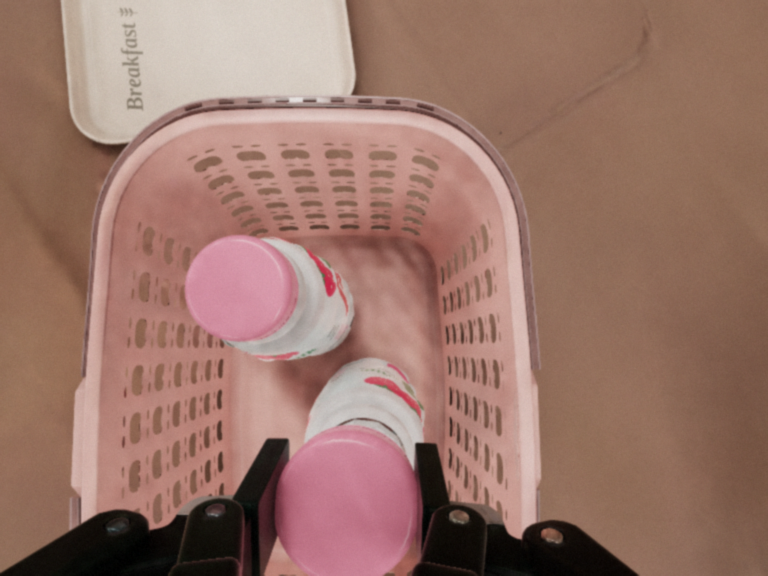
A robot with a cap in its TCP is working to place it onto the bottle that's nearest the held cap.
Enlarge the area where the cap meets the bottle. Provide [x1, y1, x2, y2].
[220, 356, 440, 576]
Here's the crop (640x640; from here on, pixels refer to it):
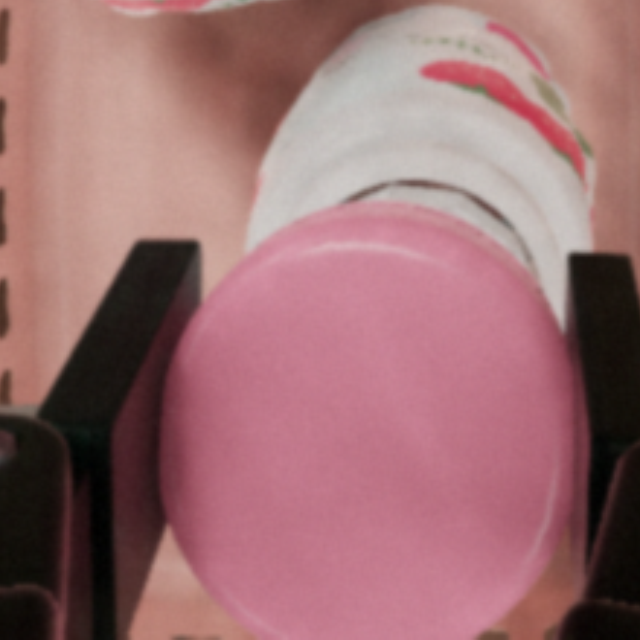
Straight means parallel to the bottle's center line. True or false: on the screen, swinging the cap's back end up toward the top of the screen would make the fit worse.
True
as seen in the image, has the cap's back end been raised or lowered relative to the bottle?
it's been raised.
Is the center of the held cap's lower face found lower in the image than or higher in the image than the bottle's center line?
higher
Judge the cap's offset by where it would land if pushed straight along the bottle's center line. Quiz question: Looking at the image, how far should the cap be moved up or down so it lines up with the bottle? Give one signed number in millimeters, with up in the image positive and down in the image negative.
-2 mm
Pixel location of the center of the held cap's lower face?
(378, 402)
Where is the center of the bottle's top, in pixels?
(409, 343)
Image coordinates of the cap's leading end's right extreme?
(575, 402)
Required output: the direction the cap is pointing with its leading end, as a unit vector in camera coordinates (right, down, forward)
[-0.01, 0.17, 0.99]
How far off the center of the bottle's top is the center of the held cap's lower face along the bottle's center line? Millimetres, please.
Can't tell exactly from nearly end-on: about 21 to 42 mm. A look from the side would settle it.
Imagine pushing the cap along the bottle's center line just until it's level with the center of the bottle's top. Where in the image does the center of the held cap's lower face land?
(394, 322)
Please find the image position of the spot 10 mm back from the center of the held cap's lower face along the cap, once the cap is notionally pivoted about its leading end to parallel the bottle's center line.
(371, 434)
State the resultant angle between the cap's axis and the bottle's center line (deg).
4.4°
